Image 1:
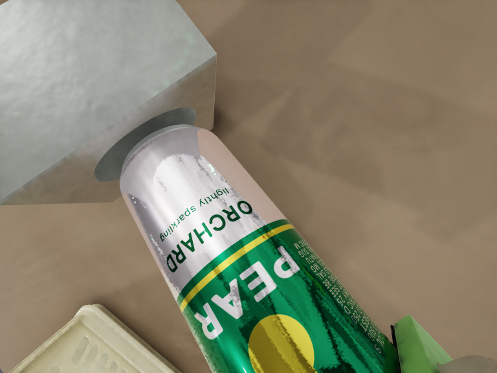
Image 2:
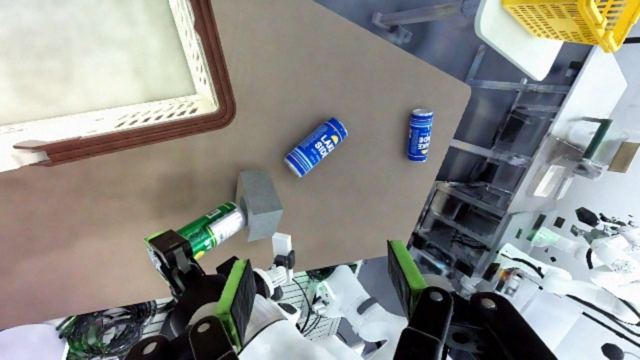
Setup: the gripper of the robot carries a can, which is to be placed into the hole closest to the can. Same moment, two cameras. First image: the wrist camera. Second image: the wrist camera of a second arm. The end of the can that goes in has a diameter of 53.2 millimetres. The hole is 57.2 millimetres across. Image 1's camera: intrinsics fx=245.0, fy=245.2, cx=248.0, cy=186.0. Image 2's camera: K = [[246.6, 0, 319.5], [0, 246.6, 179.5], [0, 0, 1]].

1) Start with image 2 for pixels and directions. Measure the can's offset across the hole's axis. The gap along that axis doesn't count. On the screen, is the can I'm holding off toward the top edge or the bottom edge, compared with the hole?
bottom
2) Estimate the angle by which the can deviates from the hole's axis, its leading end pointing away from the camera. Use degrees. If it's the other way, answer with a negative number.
+18
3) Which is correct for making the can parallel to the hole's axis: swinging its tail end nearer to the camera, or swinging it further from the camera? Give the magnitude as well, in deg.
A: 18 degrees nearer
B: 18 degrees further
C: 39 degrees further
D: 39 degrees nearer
B
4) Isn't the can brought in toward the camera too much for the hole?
No
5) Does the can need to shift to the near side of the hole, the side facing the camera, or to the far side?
near
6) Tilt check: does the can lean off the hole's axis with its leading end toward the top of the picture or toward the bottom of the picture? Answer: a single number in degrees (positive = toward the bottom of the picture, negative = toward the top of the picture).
-21
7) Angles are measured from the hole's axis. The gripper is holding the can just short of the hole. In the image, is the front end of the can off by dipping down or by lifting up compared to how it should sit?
up
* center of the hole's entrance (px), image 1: [150, 146]
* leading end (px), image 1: [170, 163]
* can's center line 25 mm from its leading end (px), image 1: [195, 199]
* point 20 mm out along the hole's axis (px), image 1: [175, 177]
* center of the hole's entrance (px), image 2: [243, 211]
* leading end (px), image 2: [236, 213]
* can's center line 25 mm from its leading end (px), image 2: [224, 221]
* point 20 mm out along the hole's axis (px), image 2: [232, 213]
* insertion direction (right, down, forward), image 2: [0.86, -0.12, 0.50]
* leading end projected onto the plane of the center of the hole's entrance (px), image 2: [243, 212]
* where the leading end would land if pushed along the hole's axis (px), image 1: [154, 142]
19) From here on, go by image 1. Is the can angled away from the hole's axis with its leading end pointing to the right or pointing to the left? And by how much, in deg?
right, 4 degrees
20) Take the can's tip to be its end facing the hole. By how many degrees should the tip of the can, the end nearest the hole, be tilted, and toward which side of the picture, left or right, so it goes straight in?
4° to the left
